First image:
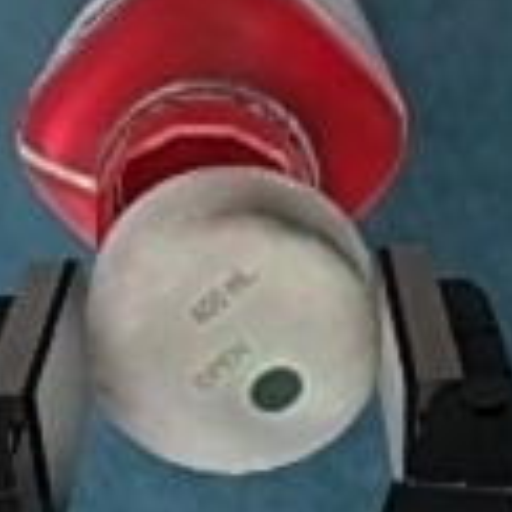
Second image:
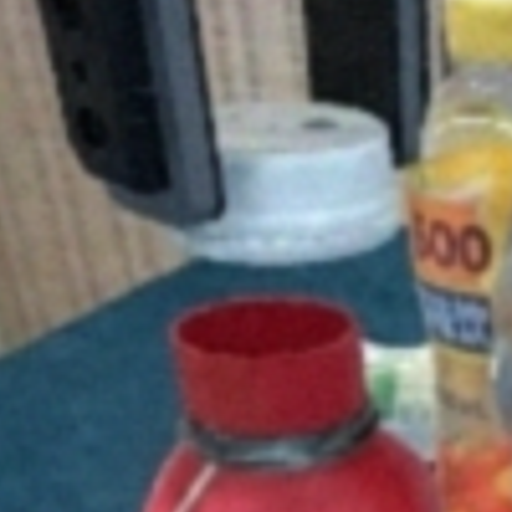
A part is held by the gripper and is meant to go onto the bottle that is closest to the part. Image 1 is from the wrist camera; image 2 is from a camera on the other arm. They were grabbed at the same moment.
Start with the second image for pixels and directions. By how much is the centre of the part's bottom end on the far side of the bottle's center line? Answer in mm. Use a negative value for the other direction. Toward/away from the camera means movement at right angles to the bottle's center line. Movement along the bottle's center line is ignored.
0.2
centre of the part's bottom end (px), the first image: (234, 295)
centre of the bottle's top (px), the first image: (203, 228)
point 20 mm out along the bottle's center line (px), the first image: (199, 281)
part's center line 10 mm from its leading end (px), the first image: (232, 326)
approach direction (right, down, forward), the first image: [0.01, -0.23, 0.97]
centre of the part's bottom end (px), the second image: (285, 228)
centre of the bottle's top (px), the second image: (265, 326)
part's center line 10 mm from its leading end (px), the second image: (276, 171)
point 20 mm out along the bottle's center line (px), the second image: (249, 217)
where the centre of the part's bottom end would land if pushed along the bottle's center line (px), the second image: (297, 324)
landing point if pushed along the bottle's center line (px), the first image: (234, 247)
